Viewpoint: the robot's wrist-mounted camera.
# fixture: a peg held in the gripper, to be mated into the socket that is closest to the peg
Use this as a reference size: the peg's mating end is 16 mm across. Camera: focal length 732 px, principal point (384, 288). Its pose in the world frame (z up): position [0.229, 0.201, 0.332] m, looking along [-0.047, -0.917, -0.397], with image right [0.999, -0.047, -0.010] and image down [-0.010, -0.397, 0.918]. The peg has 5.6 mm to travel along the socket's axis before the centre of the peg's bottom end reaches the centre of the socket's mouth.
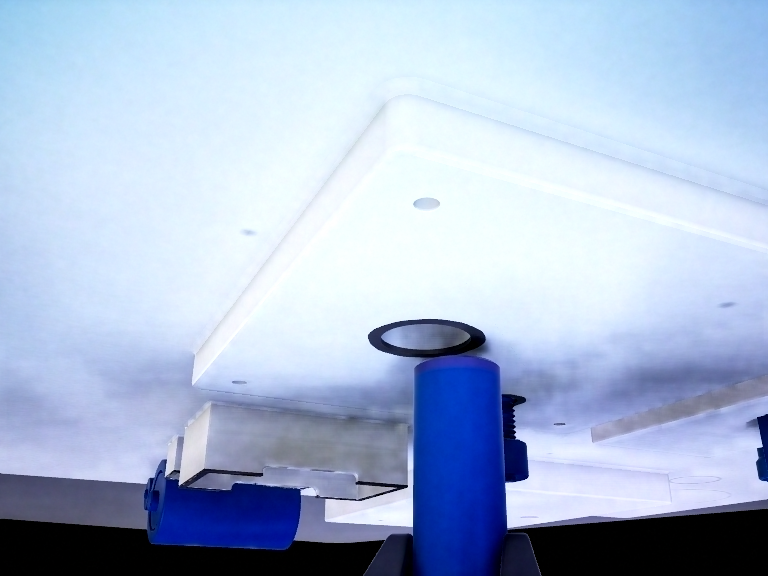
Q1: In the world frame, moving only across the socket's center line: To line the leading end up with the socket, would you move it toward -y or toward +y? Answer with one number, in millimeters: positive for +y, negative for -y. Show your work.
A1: Move to the right ≈ -5.7 mm, along [1.00, 0.03, 0.00]
Move away from the viewer ≈ -0.1 mm, along [0.03, -1.00, 0.00]
y: -5.7 × 0.03 + -0.1 × -1.0 = -0.1 mm
Answer: -0.1
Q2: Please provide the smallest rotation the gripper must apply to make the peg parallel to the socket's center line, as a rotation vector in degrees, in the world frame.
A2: [0, 0, 0]
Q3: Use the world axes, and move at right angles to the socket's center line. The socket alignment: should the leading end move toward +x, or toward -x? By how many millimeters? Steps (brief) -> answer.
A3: Move to the right ≈ -5.7 mm, along [1.00, 0.03, 0.00]
Move away from the viewer ≈ -0.1 mm, along [0.03, -1.00, 0.00]
x: -5.7 × 1.0 + -0.1 × 0.03 = -5.7 mm
Answer: -x, 5.7 mm
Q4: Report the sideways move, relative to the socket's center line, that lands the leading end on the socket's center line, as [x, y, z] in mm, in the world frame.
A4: [-5.7, -0.1, 0.0]
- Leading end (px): (456, 367)
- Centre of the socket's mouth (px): (425, 339)
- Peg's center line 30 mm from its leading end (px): (461, 537)
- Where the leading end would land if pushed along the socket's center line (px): (455, 339)
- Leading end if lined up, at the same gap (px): (425, 368)
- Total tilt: 0 degrees
